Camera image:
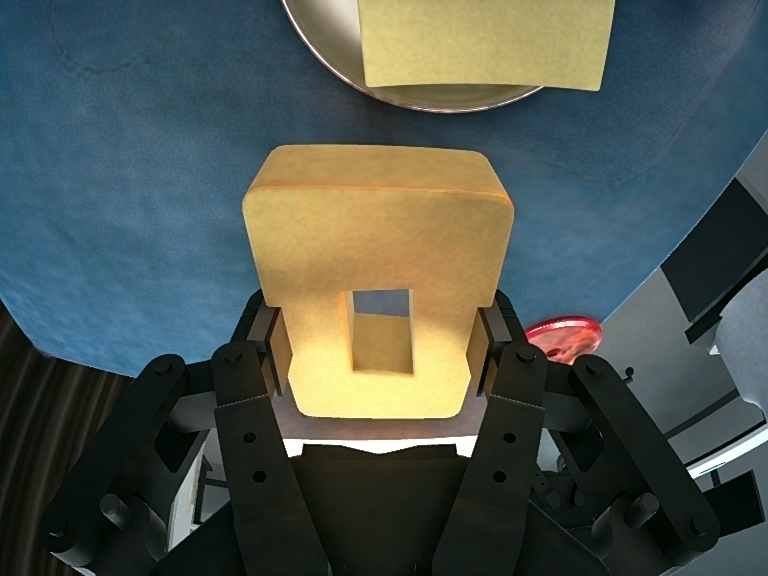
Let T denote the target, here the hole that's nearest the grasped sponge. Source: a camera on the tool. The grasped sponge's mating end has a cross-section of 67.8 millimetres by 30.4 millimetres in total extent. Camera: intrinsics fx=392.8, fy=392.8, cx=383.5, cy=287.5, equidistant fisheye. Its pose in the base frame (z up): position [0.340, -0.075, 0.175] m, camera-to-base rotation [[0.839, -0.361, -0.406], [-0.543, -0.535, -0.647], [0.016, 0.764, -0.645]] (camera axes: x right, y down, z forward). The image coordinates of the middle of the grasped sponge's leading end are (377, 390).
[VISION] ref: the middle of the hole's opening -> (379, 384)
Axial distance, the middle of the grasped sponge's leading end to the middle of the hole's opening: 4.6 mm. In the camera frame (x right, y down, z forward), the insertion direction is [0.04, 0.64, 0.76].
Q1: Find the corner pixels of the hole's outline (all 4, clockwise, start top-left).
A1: (306, 354), (453, 350), (461, 415), (300, 418)

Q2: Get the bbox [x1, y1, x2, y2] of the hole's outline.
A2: [300, 350, 461, 418]

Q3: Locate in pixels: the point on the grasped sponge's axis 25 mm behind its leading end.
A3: (379, 354)

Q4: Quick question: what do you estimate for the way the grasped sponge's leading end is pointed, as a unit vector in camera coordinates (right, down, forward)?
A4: [-0.04, 0.74, 0.67]

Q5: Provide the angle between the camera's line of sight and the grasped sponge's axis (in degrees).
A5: 33

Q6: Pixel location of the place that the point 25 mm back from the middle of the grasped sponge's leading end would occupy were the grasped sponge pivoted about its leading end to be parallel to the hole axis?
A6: (374, 362)

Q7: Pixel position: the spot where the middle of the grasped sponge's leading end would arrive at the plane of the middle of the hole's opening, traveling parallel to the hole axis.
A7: (378, 394)

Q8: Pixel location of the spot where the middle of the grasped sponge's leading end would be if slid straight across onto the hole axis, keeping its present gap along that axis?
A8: (379, 380)

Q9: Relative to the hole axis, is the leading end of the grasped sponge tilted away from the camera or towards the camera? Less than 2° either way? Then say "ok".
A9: towards

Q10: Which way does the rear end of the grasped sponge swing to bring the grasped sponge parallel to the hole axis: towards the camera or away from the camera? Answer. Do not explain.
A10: towards

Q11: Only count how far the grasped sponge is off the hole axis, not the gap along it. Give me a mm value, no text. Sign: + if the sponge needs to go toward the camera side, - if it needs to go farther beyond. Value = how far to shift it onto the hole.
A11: -4.7

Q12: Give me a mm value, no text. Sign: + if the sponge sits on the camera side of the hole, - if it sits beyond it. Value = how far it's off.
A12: 4.7

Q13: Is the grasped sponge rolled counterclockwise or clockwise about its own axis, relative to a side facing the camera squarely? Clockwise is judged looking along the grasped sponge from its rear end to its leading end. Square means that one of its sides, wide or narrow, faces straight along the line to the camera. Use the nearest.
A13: counterclockwise

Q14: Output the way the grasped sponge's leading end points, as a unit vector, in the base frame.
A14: [-0.57, -0.81, 0.14]

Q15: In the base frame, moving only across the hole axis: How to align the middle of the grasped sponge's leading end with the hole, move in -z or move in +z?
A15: -z

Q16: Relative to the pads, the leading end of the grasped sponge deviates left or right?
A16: left

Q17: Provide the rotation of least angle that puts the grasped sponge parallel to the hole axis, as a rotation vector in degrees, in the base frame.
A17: [7, -4, 5]

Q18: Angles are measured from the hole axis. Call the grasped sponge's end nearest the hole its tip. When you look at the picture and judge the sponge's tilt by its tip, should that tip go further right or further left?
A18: The tip should go further right.

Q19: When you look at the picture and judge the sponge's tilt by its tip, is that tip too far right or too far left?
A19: The tip is too far left.

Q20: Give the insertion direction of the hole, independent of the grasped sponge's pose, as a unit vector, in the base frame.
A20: [-0.51, -0.86, 0.00]

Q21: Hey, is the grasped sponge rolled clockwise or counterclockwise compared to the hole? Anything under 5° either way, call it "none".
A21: none
